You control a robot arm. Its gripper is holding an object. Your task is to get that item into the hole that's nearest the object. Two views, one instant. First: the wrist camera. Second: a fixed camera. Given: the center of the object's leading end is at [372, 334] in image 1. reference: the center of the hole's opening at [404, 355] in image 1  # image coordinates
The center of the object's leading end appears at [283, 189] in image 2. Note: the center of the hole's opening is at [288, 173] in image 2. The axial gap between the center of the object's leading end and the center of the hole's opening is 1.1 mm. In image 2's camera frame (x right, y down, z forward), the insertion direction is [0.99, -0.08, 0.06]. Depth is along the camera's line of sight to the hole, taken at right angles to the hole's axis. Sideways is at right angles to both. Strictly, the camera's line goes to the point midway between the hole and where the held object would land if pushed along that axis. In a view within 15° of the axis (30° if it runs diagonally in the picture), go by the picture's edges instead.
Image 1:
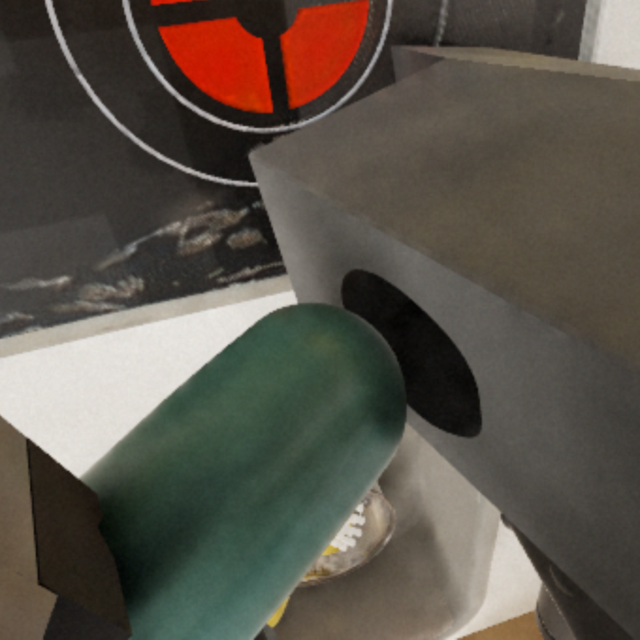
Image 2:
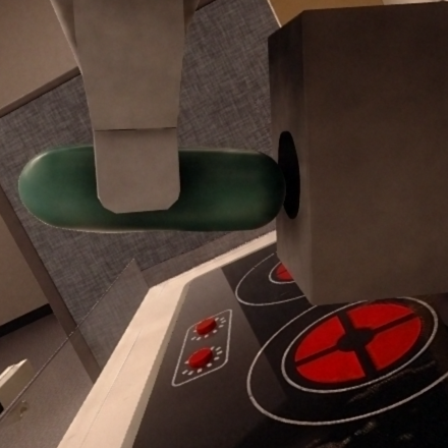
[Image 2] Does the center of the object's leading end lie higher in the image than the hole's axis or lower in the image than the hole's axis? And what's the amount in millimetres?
4 mm lower
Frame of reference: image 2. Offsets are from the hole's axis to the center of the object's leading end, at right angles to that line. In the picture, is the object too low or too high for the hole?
It's too low in the picture.
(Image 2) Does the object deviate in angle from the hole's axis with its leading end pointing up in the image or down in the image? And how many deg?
5 deg down
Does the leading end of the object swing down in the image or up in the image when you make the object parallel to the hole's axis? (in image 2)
up
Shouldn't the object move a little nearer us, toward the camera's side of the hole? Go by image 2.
Yes
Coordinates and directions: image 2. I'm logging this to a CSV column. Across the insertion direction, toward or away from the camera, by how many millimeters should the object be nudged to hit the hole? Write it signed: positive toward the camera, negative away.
2
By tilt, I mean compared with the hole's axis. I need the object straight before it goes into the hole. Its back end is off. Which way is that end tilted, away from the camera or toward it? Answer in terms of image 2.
Toward the camera.
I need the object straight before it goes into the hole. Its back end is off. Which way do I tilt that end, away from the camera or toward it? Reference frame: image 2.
Away from the camera.
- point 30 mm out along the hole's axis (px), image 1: [197, 525]
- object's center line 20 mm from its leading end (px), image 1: [260, 451]
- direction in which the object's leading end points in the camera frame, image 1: [0.69, -0.59, 0.41]
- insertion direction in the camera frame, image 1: [0.78, -0.48, 0.39]
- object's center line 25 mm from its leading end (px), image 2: [197, 188]
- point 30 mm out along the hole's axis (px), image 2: [182, 182]
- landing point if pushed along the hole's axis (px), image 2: [287, 189]
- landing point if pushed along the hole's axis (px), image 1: [378, 329]
